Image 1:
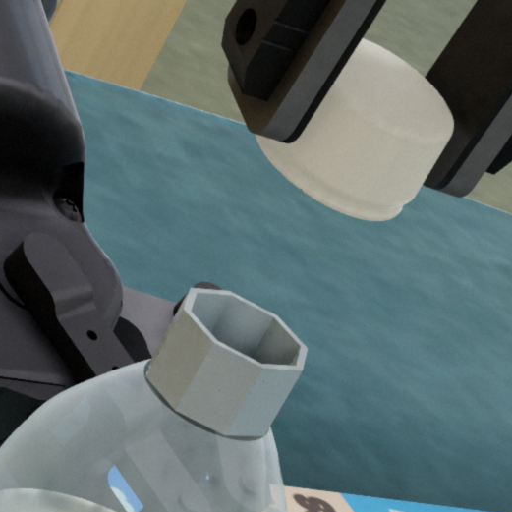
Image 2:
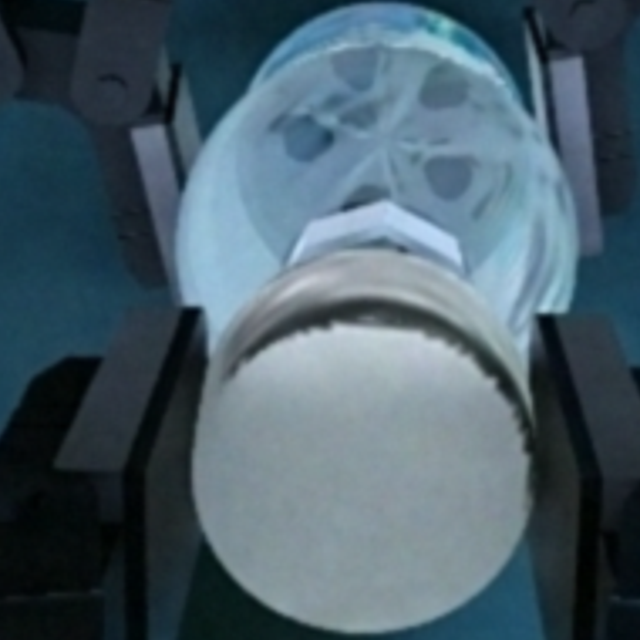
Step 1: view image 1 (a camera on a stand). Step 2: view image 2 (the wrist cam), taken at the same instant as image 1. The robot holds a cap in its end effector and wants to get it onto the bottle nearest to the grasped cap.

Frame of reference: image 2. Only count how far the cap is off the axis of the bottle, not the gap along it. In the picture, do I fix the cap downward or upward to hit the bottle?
Fix it downward in the picture.
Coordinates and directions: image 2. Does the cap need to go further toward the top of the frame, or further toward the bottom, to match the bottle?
Further toward the bottom
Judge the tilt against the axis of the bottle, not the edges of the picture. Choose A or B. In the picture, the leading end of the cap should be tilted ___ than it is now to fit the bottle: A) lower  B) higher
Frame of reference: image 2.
A
